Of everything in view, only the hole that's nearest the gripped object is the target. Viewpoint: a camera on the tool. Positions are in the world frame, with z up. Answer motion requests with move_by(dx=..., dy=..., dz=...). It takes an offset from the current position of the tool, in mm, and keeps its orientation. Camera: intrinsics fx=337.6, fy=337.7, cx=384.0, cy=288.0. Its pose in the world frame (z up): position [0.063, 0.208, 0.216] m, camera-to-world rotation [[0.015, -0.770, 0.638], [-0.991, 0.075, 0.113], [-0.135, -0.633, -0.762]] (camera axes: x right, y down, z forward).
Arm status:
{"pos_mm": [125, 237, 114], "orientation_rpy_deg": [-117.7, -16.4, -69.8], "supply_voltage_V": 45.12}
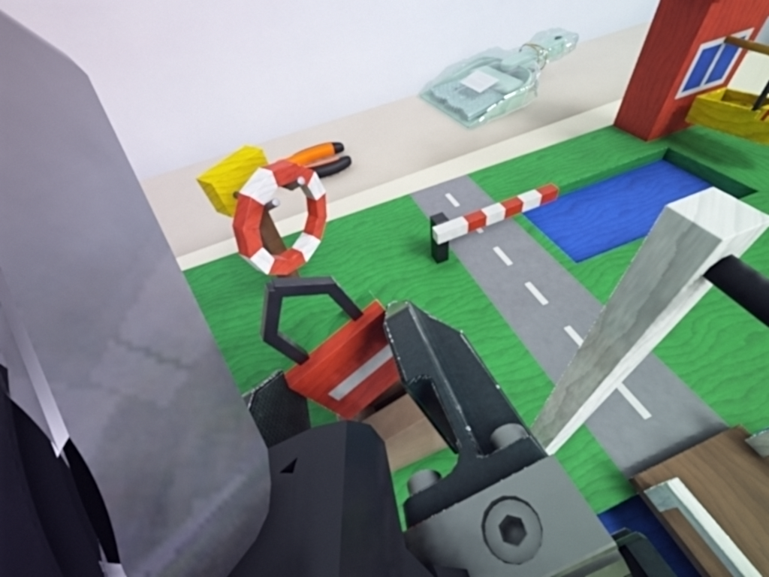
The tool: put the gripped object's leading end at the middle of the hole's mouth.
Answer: move_by(dx=2, dy=-3, dz=-12)
